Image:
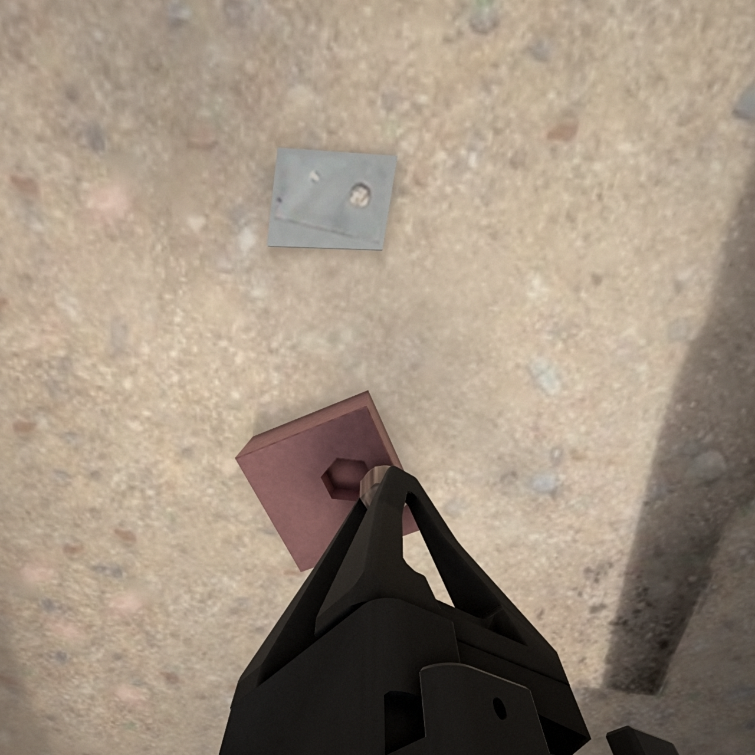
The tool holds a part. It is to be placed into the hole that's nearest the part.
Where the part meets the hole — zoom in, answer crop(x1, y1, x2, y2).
crop(270, 350, 500, 580)
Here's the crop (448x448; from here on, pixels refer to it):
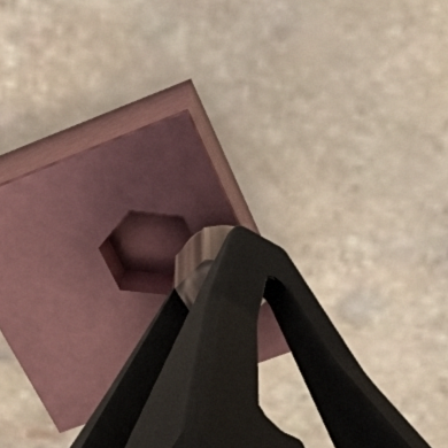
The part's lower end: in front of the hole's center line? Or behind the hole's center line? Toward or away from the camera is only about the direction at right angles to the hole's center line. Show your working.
Leading end at [222, 254], hole at [150, 253]
Gap along the axis ≈ 12.8 mm
Pushed straight in, it lands at [221, 227]
Its miss has a component of 31.1 px toward the viewer
Scale that way ≈ 3.49 px/mm
Offset = 31.1 / 3.49 = 8.9 mm
Answer: in front
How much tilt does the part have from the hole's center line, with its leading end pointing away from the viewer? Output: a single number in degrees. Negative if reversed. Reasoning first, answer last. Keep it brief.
Leading end at [222, 254]
10 mm back along its center line: [224, 288]
If it were straight, that would be at [222, 278]
The difference has a component of 10.2 px away from the viewer
At about 3.95 px/mm, that's 10.2 / 3.95 = 2.6 mm
Its rear end leans asin(2.6 / 10) = 15° that way, so its leading end points toward the viewer
Answer: -15
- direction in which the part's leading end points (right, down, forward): [-0.03, -0.50, 0.87]
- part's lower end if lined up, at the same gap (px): [146, 282]
